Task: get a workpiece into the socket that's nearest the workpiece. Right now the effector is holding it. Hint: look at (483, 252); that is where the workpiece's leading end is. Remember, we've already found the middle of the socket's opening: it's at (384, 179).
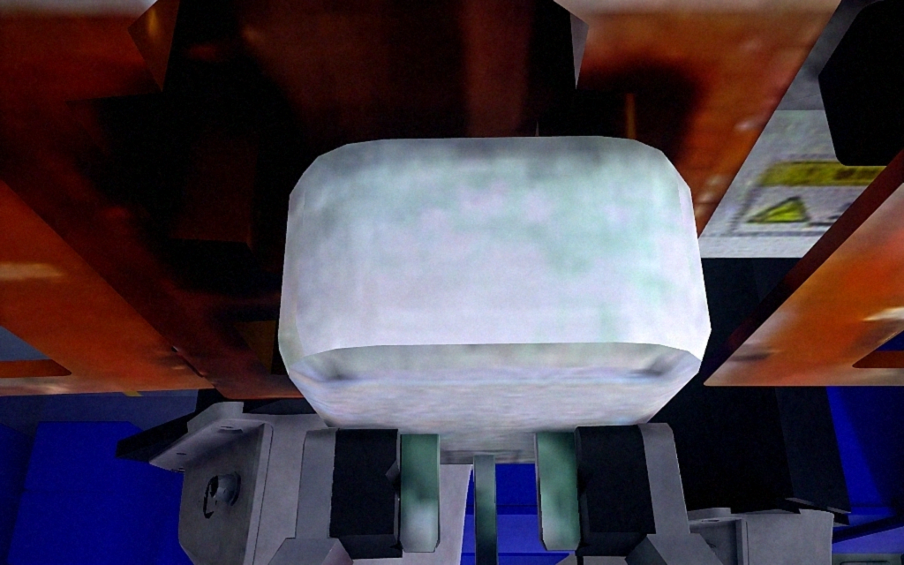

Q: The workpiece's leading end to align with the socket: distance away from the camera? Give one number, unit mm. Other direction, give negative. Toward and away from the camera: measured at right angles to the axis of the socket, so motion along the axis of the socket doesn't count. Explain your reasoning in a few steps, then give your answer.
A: Leading end at (483, 252), socket at (384, 179)
Gap along the axis ≈ 12.2 mm
Pushed straight in, it lands at (482, 192)
Its miss has a component of 11.1 px farther from the camera
Scale that way ≈ 2.96 px/mm
Offset = 11.1 / 2.96 = 3.8 mm
Final answer: -3.8
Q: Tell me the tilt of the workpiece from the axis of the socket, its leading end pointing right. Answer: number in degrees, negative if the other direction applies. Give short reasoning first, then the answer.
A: Leading end at (483, 252)
50 mm back along its center line: (491, 555)
If it were straight, that would be at (488, 555)
The difference has a component of 4.3 px right
At about 6.72 px/mm, that's 4.3 / 6.72 = 0.6 mm
Its rear end leans asin(0.6 / 50) = 1° that way, so its leading end points left
Final answer: -1
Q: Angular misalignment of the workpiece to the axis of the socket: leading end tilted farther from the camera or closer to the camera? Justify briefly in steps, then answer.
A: If it were straight, the workpiece would be seen about 63° from end-on
It's seen about 65° from end-on
Its rear end leans 65 - 63 = 2° farther from the camera, so its leading end points closer to the camera
Final answer: Closer
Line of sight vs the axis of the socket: 58 degrees
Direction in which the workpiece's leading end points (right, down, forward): [-0.01, -0.92, 0.39]
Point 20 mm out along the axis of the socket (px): (380, 282)
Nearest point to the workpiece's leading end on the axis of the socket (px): (381, 240)
